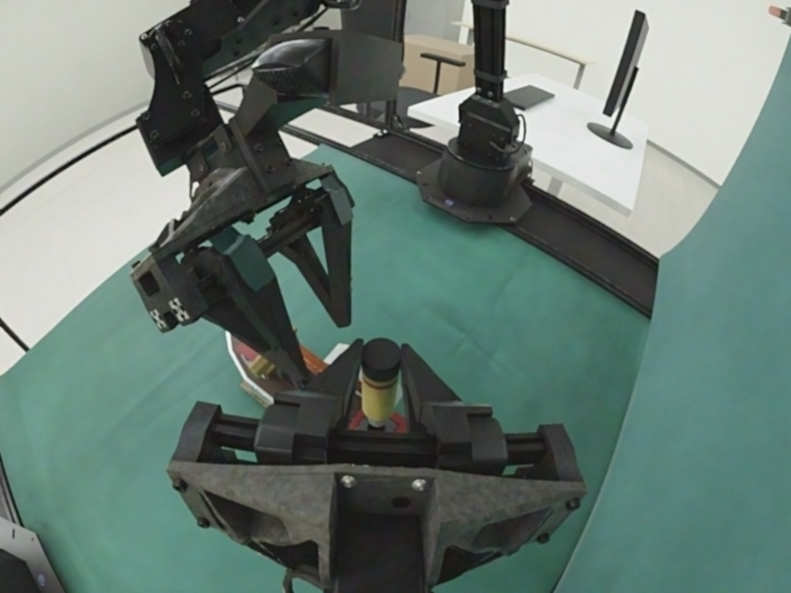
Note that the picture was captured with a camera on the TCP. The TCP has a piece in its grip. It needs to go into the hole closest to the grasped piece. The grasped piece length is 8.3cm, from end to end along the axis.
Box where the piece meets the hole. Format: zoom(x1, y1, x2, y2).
zoom(310, 360, 410, 460)
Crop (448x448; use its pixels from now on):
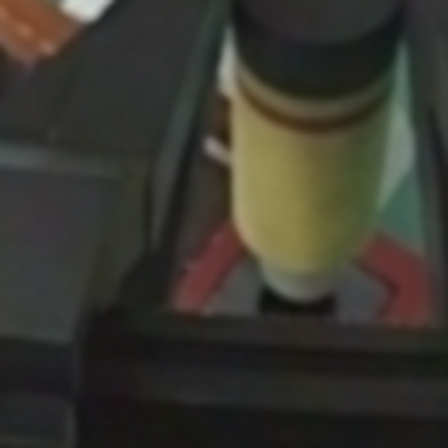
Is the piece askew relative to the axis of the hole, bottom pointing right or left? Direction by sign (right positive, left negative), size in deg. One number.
1
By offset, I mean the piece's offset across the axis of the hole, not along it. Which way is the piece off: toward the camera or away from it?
Toward the camera, 2.2 mm.
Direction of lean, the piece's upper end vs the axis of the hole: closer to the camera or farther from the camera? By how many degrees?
6° farther
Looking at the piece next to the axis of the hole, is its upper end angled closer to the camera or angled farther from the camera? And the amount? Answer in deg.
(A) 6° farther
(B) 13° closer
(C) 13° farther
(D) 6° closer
A
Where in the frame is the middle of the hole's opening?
(297, 307)
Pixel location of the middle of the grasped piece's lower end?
(304, 269)
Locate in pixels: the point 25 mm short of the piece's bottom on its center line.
(307, 197)
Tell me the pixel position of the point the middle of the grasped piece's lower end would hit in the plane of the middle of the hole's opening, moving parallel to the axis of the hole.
(298, 319)
